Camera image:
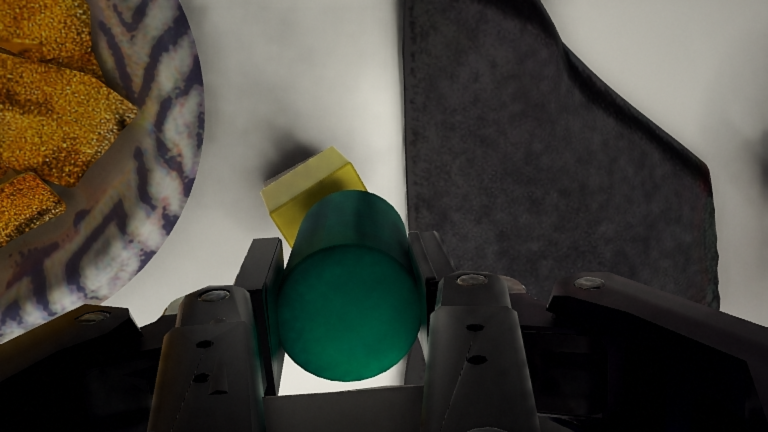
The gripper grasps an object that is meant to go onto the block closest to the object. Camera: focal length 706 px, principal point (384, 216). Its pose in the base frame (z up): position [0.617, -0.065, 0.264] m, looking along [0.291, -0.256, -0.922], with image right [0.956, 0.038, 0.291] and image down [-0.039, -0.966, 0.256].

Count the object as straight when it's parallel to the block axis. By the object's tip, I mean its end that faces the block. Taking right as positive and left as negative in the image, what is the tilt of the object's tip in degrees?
14°
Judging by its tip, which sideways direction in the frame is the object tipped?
Right
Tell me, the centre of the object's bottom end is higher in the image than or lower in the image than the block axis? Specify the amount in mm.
higher, 1.7 mm
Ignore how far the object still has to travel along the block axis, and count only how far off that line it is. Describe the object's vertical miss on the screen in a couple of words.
Too far up
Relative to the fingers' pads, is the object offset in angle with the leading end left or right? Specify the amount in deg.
right, 1 degree
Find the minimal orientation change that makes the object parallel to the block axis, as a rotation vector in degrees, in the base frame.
[0, 14, 0]
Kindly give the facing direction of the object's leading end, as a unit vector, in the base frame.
[0.25, 0.00, -0.97]
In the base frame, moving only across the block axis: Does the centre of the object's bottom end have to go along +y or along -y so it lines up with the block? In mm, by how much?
-y, 1.7 mm
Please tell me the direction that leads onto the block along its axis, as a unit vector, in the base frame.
[0.00, 0.00, -1.00]
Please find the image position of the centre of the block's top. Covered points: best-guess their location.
(333, 225)
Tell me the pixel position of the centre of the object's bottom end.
(352, 242)
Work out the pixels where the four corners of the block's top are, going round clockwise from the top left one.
(267, 211), (351, 161), (395, 238), (316, 288)
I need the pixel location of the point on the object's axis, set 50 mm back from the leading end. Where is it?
(352, 310)
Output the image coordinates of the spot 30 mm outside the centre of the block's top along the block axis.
(358, 255)
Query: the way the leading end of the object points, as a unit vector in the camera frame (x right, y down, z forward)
[-0.04, -0.25, 0.97]
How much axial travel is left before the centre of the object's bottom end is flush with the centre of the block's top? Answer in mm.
22.9 mm
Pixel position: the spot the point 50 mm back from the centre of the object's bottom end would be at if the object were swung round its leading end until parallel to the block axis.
(410, 309)
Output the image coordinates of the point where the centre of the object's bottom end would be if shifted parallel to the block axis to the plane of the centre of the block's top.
(333, 220)
